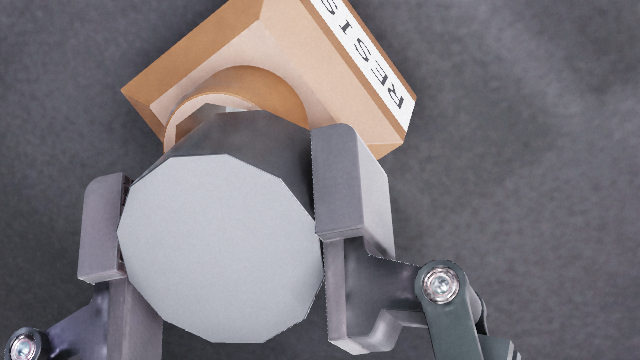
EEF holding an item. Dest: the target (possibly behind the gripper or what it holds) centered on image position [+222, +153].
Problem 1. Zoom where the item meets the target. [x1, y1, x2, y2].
[150, 0, 500, 350]
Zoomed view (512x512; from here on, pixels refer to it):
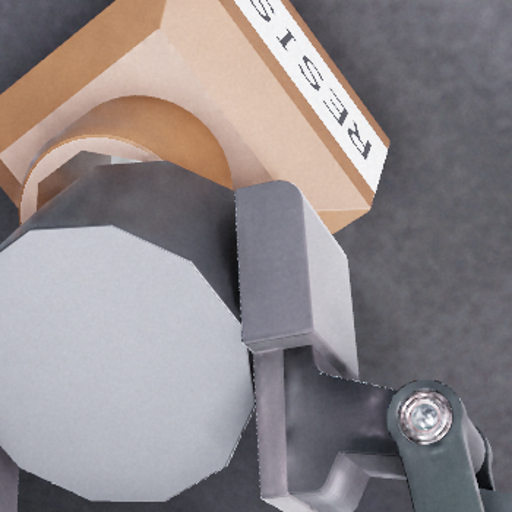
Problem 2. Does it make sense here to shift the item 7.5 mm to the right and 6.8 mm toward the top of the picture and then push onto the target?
Not yet. That move goes the wrong way. Shift the item 7.5 mm to the left and 6.8 mm toward the top of the picture. Then guide it straight on.
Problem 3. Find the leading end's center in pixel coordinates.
(155, 289)
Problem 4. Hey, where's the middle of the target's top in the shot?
(105, 225)
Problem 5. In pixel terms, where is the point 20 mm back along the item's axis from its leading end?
(105, 363)
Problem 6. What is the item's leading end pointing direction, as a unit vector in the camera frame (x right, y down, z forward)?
[0.20, -0.39, 0.90]
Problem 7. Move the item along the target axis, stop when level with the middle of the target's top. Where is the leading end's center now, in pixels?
(163, 277)
